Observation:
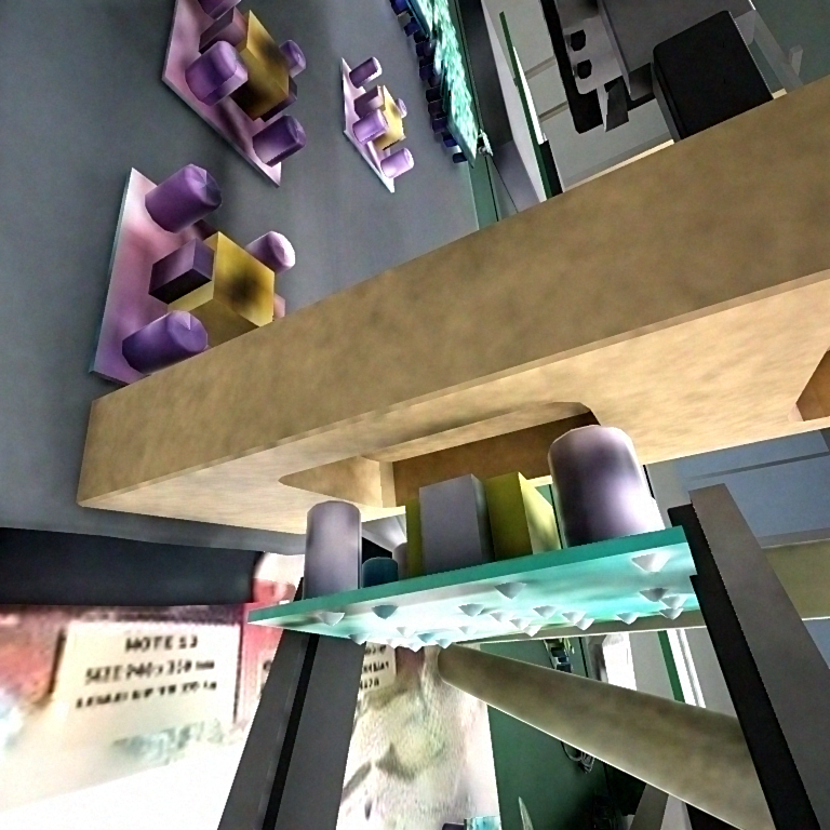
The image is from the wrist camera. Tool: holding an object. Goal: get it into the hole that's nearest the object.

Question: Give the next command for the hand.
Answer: Swing the object's back end 10° away from the viewer, pivoting on its leading end. Move the object 4.1 mm to the left and 5.1 mm away from the viewer. Then push it straight in.

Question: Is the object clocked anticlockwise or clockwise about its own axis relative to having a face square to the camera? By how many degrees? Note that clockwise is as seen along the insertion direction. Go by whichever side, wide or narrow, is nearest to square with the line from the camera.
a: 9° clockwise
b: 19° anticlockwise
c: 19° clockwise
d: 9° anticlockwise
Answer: b
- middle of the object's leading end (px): (484, 504)
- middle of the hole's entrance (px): (454, 469)
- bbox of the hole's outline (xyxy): [263, 392, 622, 509]
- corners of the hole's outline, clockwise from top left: (263, 480), (584, 392), (622, 460), (385, 509)
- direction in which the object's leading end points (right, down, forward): [-0.06, -0.85, 0.53]
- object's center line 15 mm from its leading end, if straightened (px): (499, 605)
